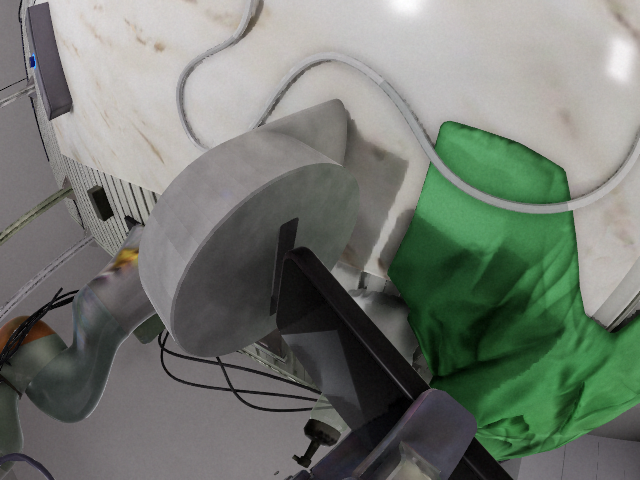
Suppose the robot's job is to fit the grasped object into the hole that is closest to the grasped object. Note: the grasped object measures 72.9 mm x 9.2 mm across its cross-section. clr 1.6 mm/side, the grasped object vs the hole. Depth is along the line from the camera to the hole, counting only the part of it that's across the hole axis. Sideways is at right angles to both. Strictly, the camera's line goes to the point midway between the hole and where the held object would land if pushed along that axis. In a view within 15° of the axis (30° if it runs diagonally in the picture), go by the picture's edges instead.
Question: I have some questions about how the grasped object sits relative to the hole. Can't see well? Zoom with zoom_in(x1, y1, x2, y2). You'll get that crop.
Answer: zoom_in(140, 110, 510, 480)
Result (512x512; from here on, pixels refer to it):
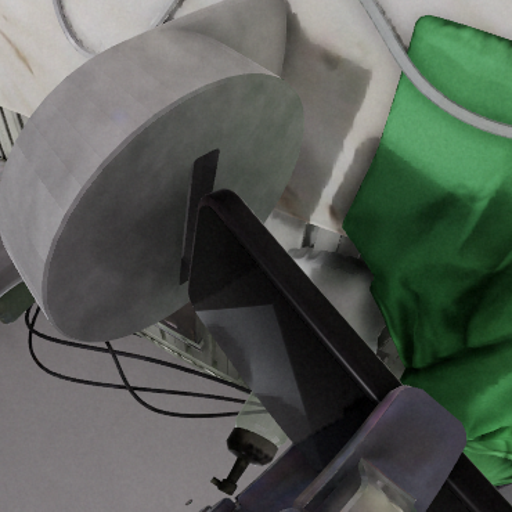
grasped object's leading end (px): (200, 247)
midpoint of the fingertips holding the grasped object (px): (377, 420)
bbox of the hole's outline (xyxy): [178, 146, 220, 286]
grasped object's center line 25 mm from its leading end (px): (239, 300)
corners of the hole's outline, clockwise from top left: (191, 161), (220, 146), (199, 272), (178, 286)
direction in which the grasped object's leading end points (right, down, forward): [-0.58, -0.65, 0.49]
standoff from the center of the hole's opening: 8 mm
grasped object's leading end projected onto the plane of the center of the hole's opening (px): (186, 234)
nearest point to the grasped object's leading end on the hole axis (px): (209, 241)
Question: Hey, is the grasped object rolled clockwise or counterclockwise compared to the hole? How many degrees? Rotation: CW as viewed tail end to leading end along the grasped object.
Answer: 1 deg counterclockwise
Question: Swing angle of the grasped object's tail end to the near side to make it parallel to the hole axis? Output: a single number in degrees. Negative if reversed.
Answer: -4
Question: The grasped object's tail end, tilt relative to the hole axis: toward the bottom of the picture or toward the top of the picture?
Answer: down
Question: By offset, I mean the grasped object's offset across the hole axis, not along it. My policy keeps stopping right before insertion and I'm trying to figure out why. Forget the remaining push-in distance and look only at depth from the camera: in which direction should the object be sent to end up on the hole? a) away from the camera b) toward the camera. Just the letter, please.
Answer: a
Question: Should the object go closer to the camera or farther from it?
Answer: Farther
